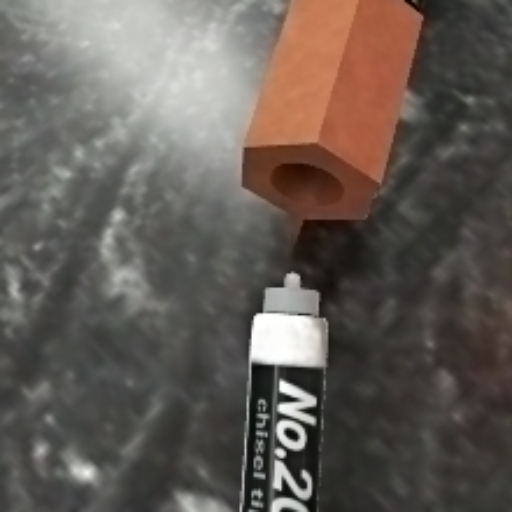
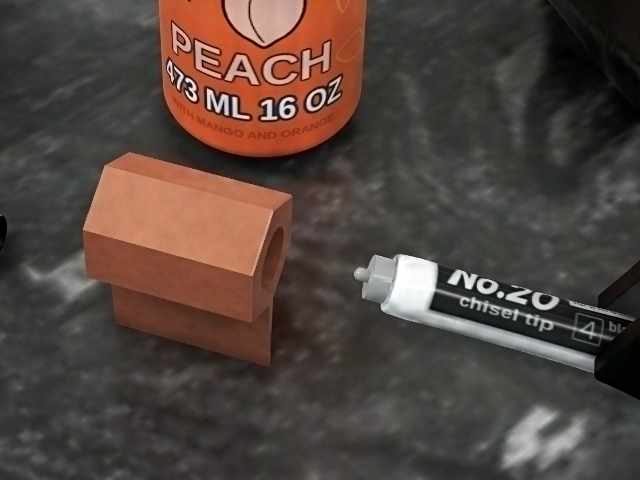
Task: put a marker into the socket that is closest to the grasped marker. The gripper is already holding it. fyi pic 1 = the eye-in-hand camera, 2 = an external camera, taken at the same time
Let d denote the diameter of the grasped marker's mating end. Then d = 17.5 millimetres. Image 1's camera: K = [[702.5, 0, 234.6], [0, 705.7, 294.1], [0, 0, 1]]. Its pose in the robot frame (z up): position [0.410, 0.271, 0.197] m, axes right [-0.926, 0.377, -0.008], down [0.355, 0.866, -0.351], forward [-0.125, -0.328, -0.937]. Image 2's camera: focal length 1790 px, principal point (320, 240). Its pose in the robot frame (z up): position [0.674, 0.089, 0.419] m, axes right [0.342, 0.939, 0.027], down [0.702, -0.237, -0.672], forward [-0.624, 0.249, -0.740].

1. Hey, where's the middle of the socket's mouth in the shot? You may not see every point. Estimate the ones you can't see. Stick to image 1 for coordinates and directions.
(306, 185)

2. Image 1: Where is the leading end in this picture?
(293, 272)

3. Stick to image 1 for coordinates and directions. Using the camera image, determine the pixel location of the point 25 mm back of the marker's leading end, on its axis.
(286, 381)

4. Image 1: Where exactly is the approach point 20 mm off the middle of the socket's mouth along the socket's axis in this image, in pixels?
(285, 258)

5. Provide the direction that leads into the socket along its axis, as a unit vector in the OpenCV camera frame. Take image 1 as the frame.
[0.28, -0.90, 0.33]

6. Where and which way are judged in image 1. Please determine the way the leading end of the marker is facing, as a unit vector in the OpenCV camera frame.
[0.07, -0.99, 0.10]

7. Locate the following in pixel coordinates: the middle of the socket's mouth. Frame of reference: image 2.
(272, 258)

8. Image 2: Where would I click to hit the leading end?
(354, 272)

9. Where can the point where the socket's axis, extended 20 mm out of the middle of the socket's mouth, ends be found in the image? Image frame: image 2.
(340, 277)

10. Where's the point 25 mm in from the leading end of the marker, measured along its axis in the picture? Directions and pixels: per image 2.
(439, 296)

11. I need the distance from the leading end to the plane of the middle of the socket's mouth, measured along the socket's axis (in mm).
23.0 mm

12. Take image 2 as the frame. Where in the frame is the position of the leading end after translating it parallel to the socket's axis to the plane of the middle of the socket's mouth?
(275, 251)

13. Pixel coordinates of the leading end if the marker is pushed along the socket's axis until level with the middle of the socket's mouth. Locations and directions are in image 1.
(317, 187)

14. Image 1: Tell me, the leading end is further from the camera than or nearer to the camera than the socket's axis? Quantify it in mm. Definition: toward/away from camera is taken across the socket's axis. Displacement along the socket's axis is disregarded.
nearer, 0.3 mm

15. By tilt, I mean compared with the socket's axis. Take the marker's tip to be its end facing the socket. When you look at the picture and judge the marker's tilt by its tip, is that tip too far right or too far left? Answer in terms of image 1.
The tip is too far left.

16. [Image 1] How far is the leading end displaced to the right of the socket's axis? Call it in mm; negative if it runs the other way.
2.7

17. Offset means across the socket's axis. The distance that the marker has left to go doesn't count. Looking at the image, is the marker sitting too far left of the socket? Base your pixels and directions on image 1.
No

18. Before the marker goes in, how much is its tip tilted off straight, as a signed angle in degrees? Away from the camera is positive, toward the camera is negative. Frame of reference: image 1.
-15°

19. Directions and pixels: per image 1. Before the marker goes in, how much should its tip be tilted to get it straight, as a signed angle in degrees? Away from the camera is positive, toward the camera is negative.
+15°

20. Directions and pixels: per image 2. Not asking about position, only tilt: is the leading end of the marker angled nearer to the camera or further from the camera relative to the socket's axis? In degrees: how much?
nearer, 19°

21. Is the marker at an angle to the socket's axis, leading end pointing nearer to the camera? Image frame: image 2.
yes

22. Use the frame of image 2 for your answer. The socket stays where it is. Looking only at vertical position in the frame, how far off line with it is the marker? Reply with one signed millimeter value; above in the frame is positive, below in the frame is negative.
+2.2 mm
